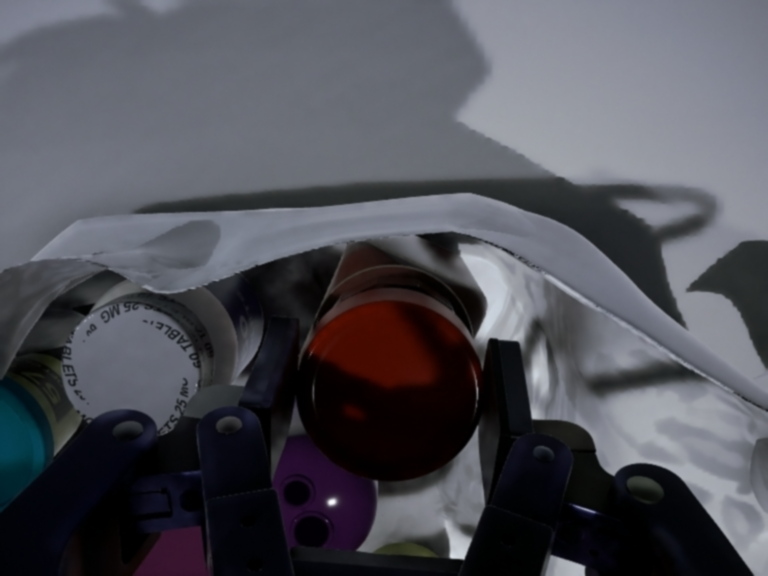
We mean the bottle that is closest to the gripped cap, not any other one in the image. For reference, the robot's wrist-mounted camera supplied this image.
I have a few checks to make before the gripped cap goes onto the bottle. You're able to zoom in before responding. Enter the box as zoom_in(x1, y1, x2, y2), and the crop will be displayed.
zoom_in(270, 240, 580, 550)
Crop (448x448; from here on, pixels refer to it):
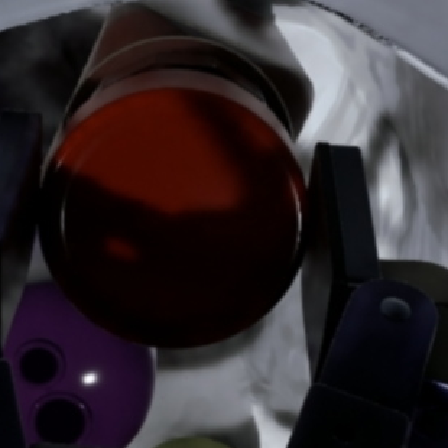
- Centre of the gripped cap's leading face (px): [174, 196]
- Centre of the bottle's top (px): [176, 170]
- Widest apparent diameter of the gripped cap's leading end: 261 px
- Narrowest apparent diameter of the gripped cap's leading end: 248 px
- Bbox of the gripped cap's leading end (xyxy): [43, 69, 304, 318]
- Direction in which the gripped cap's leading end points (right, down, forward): [0.01, -0.21, 0.98]
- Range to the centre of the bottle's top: 21.5 cm
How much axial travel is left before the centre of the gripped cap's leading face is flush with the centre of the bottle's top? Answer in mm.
Can't tell exactly from nearly end-on: roughly 0 to 7 mm. A look from the side would settle it.
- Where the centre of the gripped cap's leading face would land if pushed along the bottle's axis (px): [174, 192]
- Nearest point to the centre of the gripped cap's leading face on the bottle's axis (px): [176, 174]
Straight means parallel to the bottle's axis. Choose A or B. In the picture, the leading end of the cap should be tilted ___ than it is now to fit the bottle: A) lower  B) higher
A
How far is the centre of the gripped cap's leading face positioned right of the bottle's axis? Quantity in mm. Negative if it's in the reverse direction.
-0.4
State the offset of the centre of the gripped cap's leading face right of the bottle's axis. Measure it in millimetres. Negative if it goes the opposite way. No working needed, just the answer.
-0.4
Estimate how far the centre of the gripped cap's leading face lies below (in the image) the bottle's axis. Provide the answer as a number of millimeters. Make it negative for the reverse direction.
3.7
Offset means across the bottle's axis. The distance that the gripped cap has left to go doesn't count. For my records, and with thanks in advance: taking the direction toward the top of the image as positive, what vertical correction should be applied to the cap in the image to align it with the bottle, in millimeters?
+3.7 mm
